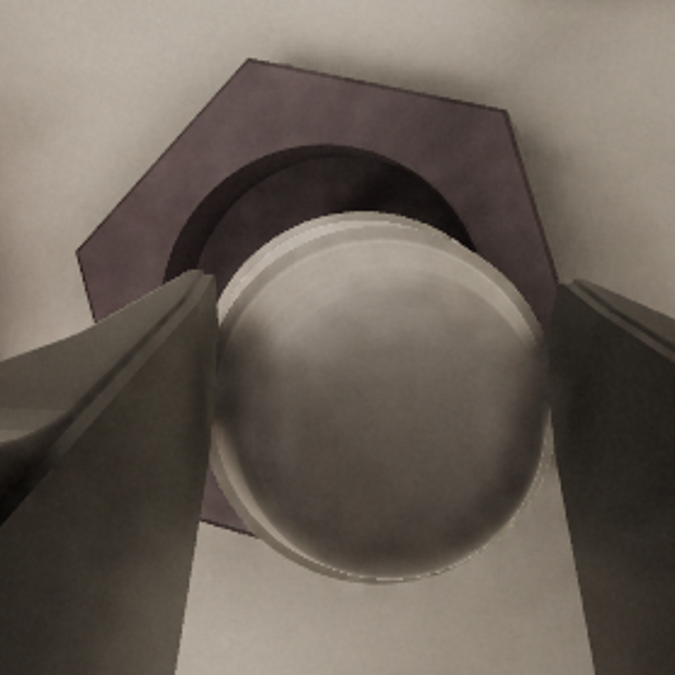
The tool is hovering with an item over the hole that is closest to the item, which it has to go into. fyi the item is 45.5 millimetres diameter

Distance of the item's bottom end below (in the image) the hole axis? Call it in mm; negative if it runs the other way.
+9.0
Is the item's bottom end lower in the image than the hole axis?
yes
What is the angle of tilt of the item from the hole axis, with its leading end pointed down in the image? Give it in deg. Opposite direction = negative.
-3
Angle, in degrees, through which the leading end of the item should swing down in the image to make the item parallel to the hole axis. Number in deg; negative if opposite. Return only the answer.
+3
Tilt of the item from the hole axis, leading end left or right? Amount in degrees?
14° left
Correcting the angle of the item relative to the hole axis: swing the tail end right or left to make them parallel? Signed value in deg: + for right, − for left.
-14
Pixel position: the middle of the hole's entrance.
(319, 311)
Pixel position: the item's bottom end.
(363, 373)
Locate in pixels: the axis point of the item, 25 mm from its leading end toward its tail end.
(370, 387)
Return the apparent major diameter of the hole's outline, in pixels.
337
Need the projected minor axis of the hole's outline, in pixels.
325
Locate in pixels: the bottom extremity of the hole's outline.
(318, 481)
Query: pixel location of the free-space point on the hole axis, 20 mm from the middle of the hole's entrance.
(284, 308)
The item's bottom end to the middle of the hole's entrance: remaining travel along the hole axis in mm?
Can't tell exactly from nearly end-on: roughly 0 to 21 mm. A look from the side would settle it.
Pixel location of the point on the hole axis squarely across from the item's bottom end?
(303, 310)
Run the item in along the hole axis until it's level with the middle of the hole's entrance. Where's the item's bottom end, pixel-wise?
(375, 372)
